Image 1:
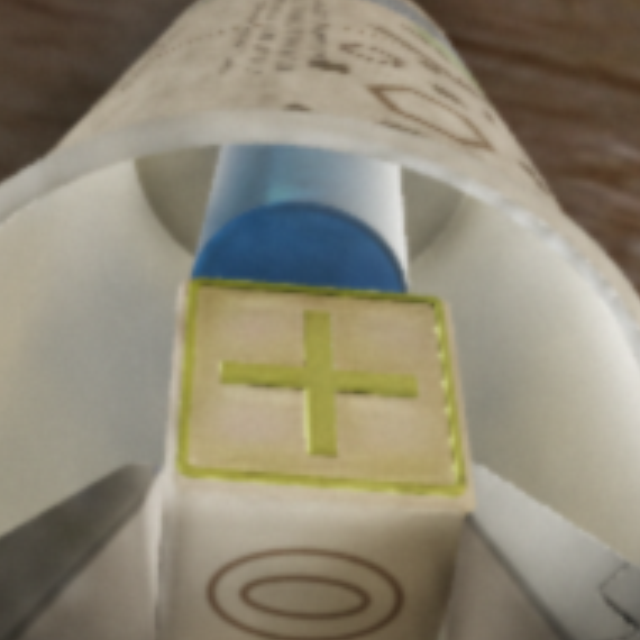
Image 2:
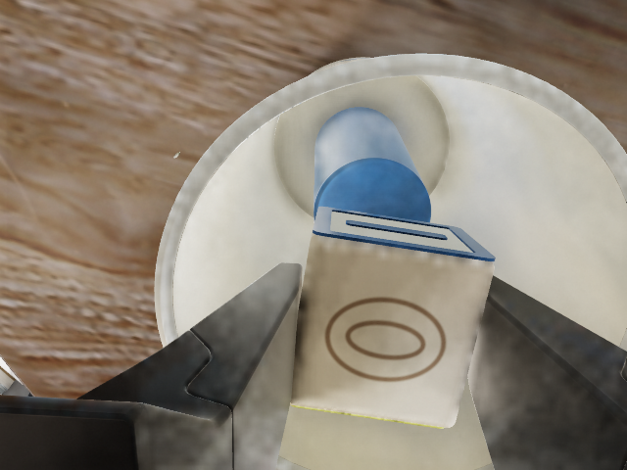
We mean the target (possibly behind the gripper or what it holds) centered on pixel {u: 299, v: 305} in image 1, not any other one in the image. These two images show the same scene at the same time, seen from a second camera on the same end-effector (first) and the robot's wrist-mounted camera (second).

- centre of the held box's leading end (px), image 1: (302, 387)
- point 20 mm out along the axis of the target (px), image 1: (292, 384)
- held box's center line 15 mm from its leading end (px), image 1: (300, 481)
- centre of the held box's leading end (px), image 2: (374, 286)
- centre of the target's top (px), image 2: (372, 216)
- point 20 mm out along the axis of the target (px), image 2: (380, 251)
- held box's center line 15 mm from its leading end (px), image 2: (381, 313)
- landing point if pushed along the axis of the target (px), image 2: (364, 233)
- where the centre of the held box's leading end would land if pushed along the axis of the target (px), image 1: (309, 275)
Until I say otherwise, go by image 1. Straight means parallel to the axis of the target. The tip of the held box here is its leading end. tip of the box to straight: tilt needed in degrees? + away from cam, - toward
+10°
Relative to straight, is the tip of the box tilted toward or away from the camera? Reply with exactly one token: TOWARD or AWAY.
TOWARD
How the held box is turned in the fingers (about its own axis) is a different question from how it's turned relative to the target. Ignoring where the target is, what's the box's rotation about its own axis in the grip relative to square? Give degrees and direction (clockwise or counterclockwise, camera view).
7° clockwise
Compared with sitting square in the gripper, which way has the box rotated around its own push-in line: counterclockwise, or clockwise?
It has rotated clockwise, by 7 degrees.
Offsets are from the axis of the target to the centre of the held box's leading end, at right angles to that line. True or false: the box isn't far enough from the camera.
True
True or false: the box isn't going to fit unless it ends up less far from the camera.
False
